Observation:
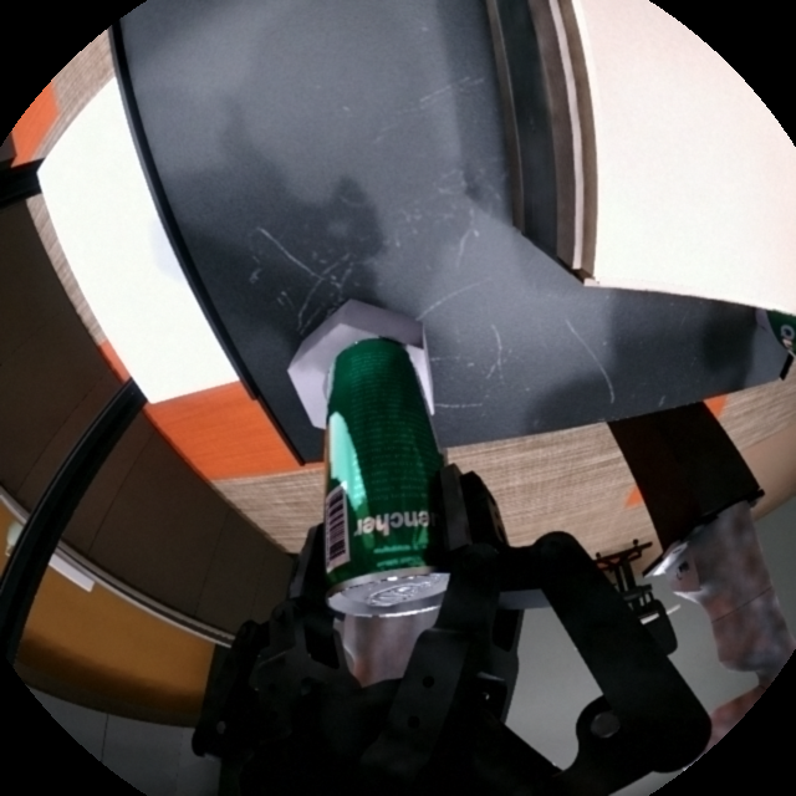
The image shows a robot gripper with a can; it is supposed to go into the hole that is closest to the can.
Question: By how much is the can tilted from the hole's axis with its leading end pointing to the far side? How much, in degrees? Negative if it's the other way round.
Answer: 2.5
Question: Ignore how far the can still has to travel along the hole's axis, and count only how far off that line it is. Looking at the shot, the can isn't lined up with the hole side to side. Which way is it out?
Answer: Right
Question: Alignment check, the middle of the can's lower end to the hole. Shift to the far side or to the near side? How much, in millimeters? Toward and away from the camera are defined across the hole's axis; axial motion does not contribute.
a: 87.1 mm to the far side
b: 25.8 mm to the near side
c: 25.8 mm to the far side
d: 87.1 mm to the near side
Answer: c
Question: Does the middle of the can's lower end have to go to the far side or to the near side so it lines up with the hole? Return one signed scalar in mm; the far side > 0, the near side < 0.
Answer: 25.8
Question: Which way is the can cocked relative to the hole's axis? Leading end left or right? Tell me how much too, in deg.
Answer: left, 9.9 degrees
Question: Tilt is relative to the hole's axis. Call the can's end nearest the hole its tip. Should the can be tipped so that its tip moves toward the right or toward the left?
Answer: Its tip should move toward the right.
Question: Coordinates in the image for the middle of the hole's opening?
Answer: [361, 392]
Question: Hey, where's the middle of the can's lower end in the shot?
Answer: [372, 371]
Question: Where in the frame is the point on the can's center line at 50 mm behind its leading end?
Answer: [379, 430]
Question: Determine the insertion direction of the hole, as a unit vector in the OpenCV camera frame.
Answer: [0.05, -0.64, 0.76]
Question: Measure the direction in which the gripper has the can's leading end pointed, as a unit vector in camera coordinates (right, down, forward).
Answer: [-0.13, -0.64, 0.76]
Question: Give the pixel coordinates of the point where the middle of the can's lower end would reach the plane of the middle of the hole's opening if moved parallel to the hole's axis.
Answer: [374, 363]
